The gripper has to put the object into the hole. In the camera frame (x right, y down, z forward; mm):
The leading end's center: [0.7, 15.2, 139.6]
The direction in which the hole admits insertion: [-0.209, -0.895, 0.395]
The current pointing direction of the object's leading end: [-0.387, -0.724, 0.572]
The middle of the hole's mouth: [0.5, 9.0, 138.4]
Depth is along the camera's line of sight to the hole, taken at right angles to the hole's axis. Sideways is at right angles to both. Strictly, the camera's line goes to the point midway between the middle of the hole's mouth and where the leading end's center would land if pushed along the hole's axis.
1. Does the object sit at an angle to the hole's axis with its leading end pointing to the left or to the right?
left
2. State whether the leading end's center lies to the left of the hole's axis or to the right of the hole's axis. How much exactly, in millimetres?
1 mm left
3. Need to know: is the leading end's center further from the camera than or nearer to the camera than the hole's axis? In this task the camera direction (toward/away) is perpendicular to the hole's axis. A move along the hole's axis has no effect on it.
further
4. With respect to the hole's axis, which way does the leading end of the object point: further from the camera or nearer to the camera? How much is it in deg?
13° further
